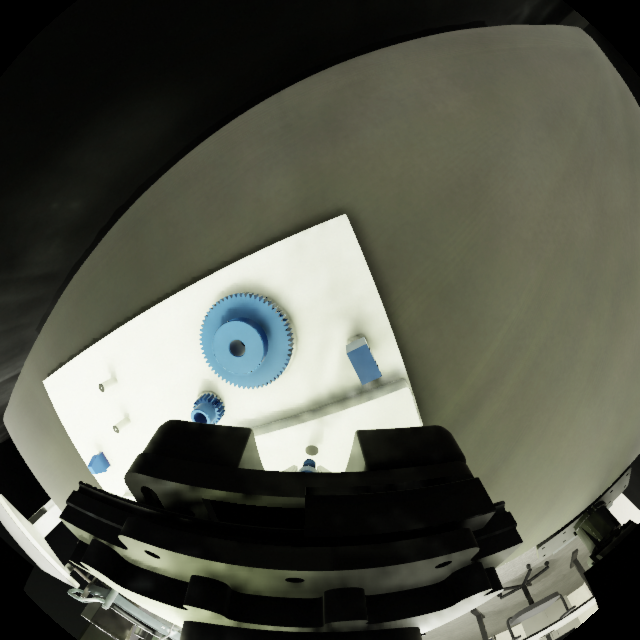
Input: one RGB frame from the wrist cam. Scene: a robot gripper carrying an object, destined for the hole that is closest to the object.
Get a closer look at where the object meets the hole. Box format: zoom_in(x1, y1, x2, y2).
zoom_in(260, 410, 360, 510)
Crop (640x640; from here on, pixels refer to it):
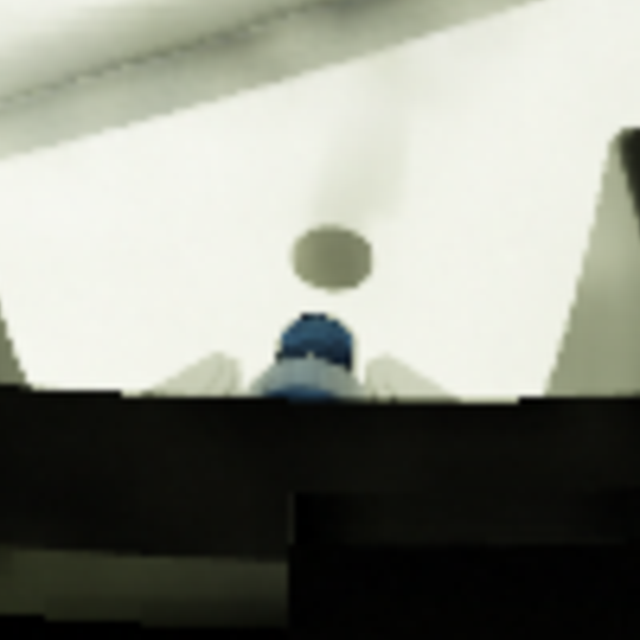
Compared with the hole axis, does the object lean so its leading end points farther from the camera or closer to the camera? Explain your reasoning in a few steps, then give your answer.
Leading end at x=317, y=347
10 mm back along its center line: x=312, y=380
If it were straight, that would be at x=307, y=409
The difference has a component of 25.6 px closer to the camera
At about 7.29 px/mm, that's 25.6 / 7.29 = 3.5 mm
Its back end leans asin(3.5 / 10) = 20° that way, so its leading end points farther from the camera
Answer: farther
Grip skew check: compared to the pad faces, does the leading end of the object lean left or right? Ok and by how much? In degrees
right, 3°
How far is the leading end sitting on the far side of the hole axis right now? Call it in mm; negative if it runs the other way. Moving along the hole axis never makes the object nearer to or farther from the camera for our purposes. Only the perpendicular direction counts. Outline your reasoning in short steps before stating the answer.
Leading end at x=317, y=347, hole at x=331, y=259
Gap along the axis ≈ 10.9 mm
Pushed straight in, it lands at x=327, y=285
Its miss has a component of 25.4 px farther from the camera
Scale that way ≈ 7.11 px/mm
Offset = 25.4 / 7.11 = 3.6 mm
Answer: 3.6
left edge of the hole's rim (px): x=289, y=253
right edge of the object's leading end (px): x=357, y=353
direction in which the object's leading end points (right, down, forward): [0.01, 0.18, 0.98]
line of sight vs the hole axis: 37°
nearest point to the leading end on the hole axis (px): x=321, y=321
